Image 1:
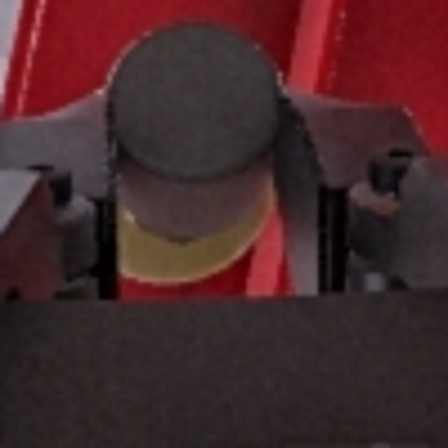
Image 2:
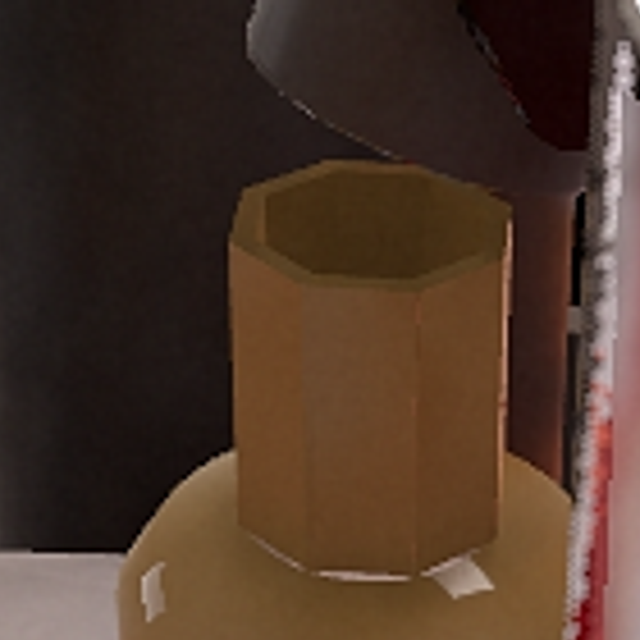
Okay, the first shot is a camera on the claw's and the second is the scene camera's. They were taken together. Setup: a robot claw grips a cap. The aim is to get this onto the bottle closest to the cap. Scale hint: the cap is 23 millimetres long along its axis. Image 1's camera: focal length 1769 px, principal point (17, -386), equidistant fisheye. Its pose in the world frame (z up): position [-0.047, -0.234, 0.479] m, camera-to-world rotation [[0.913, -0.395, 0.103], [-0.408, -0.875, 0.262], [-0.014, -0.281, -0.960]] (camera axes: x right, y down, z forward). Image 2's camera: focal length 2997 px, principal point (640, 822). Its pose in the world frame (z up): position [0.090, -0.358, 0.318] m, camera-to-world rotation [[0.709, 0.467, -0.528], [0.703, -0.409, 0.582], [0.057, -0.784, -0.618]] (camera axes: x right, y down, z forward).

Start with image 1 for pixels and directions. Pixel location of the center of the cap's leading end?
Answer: (189, 164)
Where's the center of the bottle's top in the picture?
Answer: (181, 182)
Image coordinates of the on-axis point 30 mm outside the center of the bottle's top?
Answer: (200, 191)
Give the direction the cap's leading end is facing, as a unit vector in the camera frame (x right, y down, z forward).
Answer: [0.06, 0.62, 0.79]
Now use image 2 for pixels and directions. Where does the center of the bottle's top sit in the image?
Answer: (370, 223)
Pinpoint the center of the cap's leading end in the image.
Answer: (419, 119)
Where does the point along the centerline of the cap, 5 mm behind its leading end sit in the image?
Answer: (449, 39)
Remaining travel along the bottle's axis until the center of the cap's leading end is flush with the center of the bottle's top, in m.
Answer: 0.0067 m
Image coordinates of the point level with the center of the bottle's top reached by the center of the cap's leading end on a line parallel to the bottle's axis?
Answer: (417, 222)
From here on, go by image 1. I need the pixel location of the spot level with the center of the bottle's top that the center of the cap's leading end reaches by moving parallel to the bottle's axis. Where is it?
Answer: (185, 162)
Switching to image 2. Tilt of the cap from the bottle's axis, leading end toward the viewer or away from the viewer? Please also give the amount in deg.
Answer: toward, 9°
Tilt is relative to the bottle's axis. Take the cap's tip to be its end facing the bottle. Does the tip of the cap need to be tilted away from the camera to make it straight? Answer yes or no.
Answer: yes
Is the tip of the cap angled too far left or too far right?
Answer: Too far left
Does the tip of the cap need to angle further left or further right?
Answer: Further right
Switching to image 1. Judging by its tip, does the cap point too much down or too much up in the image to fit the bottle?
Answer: down
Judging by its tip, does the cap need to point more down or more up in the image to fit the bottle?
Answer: up
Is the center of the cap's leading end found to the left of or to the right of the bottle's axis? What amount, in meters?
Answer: right, 0.0006 m
